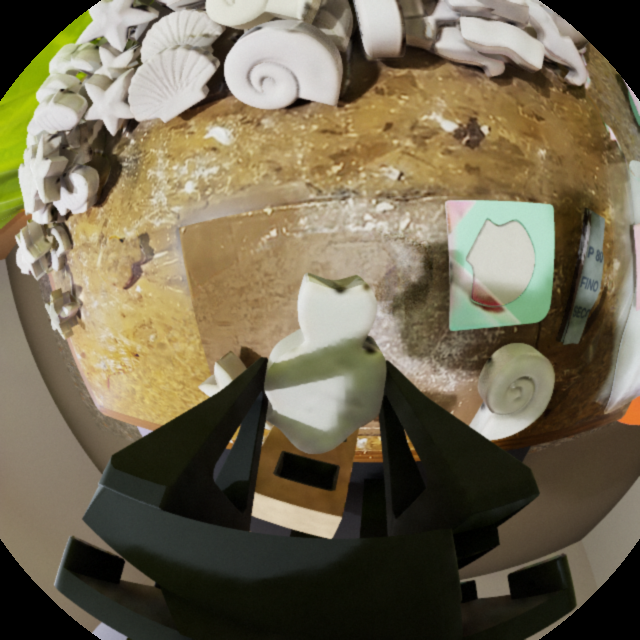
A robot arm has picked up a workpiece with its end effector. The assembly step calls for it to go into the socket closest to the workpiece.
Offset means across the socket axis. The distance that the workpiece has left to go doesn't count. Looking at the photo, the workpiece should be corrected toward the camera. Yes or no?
No
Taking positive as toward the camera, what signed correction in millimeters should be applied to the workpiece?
-1.6 mm
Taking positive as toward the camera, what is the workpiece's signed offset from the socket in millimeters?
+1.6 mm
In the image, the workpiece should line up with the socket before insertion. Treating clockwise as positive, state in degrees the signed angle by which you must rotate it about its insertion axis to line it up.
+16°
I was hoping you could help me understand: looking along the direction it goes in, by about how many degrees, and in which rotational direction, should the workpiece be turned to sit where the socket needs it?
16° clockwise
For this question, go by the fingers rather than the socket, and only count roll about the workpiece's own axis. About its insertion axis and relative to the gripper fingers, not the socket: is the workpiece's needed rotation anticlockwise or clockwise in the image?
clockwise
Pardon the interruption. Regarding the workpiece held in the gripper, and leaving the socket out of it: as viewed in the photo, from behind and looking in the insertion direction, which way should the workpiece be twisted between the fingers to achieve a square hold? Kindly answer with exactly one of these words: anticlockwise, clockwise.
clockwise
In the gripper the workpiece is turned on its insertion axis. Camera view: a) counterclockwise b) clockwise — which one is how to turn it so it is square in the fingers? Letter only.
b
